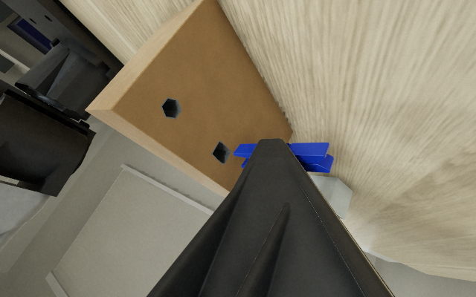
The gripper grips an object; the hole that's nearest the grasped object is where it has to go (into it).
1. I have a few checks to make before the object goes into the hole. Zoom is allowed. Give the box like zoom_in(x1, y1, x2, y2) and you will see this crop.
zoom_in(210, 90, 350, 230)
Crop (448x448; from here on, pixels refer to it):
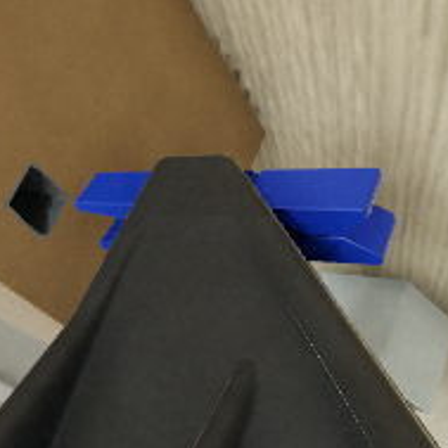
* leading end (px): (99,211)
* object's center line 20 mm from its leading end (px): (202,213)
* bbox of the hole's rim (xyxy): [7, 163, 67, 238]
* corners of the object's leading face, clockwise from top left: (96,171), (123,218), (101,250), (72,202)
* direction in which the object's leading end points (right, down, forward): [-0.75, 0.01, 0.67]
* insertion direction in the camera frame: [-0.72, -0.13, 0.68]
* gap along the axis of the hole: 17.8 mm
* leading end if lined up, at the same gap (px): (108,216)
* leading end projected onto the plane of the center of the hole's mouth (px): (29,196)
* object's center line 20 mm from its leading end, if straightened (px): (199,232)

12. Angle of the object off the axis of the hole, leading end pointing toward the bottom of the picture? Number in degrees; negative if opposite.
8

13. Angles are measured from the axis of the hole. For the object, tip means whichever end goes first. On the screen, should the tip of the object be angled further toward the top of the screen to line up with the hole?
Yes

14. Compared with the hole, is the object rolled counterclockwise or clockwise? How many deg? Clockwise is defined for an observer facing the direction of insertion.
clockwise, 17 degrees

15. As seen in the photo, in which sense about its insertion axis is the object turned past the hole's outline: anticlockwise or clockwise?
clockwise

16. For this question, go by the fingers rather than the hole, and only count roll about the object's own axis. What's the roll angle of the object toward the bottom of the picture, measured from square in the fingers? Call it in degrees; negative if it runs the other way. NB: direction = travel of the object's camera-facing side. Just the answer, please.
-17

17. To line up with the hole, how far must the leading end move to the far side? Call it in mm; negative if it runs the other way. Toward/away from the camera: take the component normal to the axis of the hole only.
2.6

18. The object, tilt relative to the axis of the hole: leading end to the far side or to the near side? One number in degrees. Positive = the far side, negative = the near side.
0
